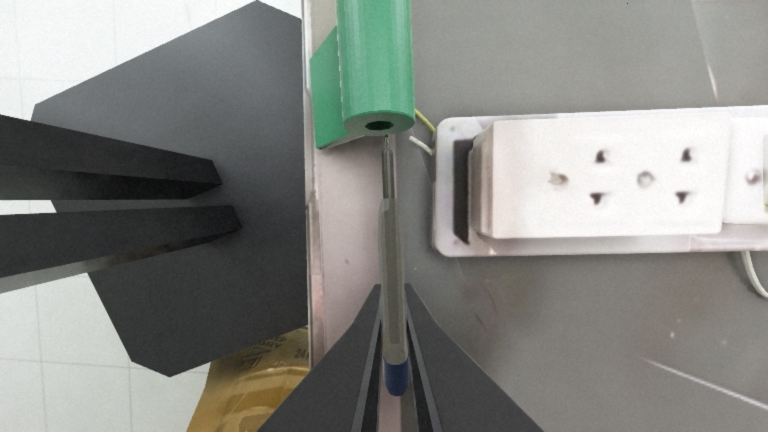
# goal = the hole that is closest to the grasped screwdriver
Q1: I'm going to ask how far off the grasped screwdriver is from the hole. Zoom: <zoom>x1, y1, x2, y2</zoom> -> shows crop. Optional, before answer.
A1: <zoom>330, 100, 430, 200</zoom>
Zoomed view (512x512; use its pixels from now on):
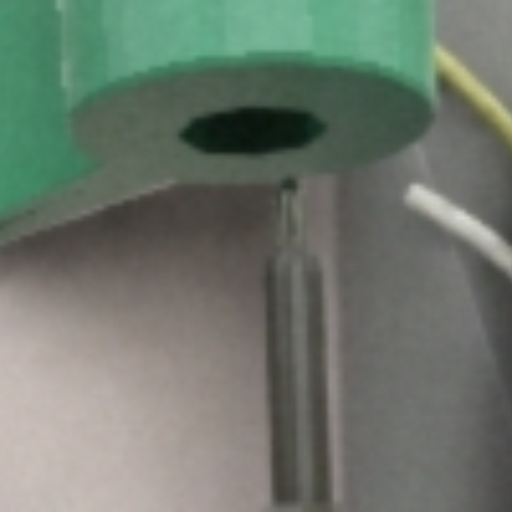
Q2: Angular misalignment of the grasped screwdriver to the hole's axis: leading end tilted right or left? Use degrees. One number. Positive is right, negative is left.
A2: +1
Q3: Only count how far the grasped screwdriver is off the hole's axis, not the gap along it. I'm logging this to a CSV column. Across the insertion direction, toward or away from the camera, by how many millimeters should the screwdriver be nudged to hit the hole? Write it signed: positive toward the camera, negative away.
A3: 3.4
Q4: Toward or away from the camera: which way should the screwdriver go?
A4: Toward the camera
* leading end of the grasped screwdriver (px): [288, 167]
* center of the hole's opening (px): [252, 132]
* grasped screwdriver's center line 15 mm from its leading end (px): [295, 337]
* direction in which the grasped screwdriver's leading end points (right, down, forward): [-0.04, -1.00, -0.08]
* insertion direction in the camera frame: [-0.05, -1.00, -0.08]
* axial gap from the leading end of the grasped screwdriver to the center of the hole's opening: 2.1 mm
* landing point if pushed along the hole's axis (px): [287, 143]
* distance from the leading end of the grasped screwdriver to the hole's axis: 4.5 mm
